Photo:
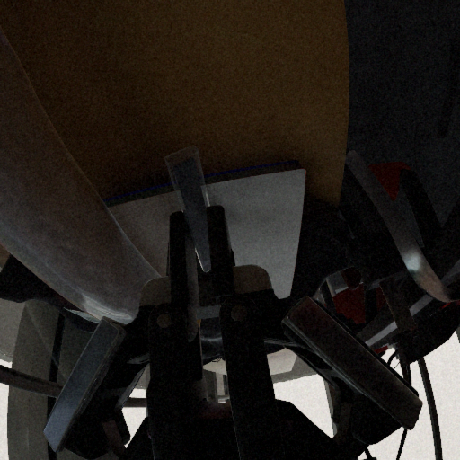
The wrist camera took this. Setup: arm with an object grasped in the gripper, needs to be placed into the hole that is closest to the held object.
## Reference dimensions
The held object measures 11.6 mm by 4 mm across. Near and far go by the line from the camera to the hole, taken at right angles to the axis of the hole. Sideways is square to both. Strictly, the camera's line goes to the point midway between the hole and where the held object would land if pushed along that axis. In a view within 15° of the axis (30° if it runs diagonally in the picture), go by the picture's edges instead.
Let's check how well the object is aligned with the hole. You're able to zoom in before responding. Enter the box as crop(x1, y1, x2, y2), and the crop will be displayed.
crop(170, 200, 270, 300)
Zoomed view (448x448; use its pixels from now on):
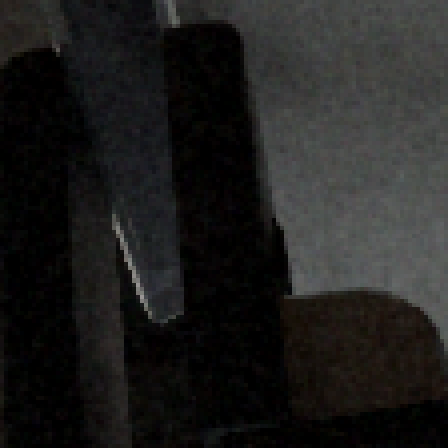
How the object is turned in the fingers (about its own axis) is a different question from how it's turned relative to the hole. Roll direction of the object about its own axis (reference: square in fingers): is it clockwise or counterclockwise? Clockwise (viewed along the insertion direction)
counterclockwise
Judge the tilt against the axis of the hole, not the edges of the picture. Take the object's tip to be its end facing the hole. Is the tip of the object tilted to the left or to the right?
The tip is tilted to the left.
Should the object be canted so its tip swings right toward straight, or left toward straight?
Right
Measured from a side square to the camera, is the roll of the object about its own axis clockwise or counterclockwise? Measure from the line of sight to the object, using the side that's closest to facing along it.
counterclockwise
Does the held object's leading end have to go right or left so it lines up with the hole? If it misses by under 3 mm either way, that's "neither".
left
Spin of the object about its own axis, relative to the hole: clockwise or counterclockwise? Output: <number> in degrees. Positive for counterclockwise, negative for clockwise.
27
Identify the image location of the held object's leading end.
x=190, y=294
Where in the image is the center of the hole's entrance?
x=154, y=327
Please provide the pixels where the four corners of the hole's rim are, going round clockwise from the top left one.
x=90, y=306, x=216, y=284, x=221, y=349, x=90, y=370
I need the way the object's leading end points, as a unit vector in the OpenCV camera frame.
[0.10, 0.67, 0.74]
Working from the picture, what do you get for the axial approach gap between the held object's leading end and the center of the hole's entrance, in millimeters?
6.3 mm
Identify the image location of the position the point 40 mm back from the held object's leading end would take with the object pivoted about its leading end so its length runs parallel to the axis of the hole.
x=88, y=72
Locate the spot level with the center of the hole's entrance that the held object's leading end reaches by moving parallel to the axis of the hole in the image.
x=202, y=319
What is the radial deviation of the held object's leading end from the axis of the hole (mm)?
6.5 mm
